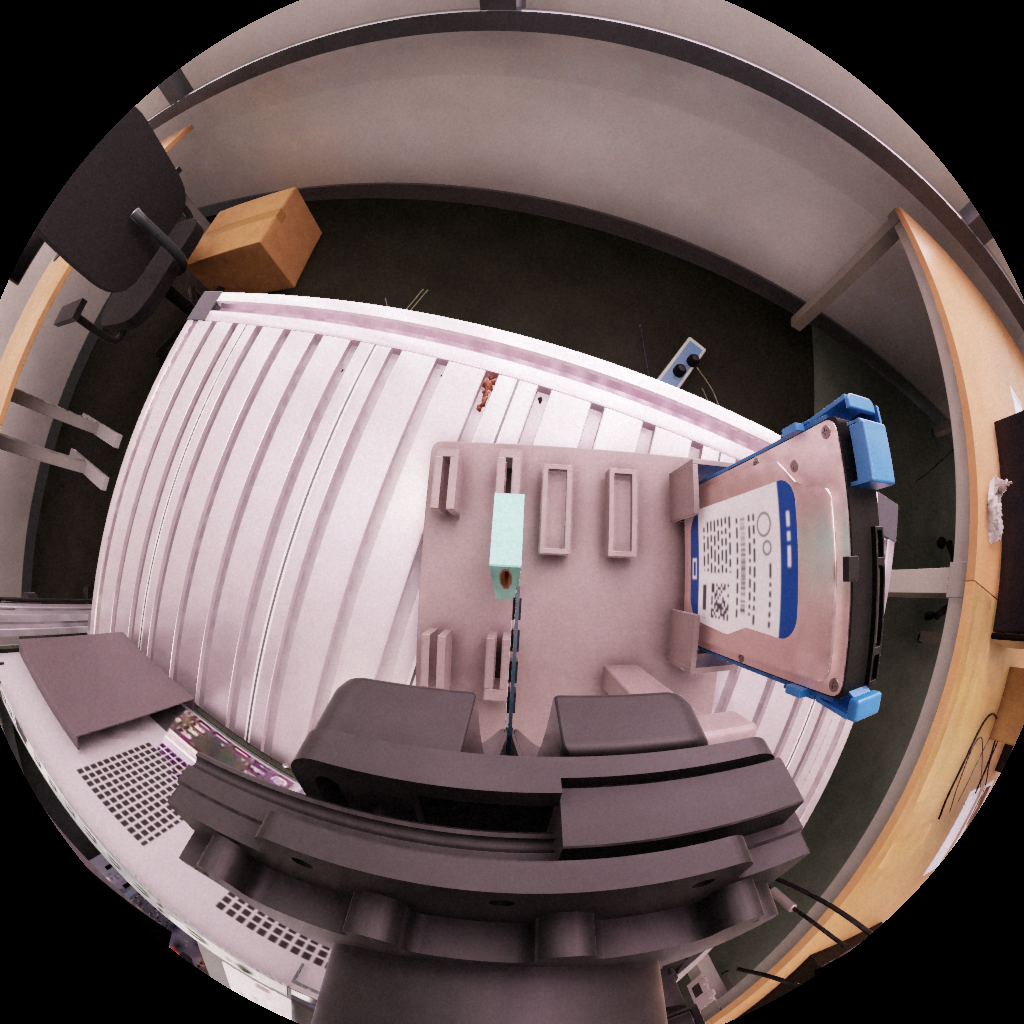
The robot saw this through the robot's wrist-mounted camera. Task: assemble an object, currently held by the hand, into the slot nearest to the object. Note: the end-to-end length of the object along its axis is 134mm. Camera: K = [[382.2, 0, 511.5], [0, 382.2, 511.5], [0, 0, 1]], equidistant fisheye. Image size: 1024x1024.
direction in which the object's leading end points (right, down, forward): [0.06, -0.97, 0.26]
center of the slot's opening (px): (505, 580)
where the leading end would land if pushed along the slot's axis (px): (518, 581)
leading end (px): (517, 588)
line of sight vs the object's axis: 87 degrees
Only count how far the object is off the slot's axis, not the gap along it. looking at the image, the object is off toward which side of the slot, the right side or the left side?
the right side
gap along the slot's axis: 3.2 mm
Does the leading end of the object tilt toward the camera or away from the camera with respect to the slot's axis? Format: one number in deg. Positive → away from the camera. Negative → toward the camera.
-8
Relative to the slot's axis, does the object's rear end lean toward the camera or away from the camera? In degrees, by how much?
away, 8 degrees
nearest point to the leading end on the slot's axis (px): (505, 587)
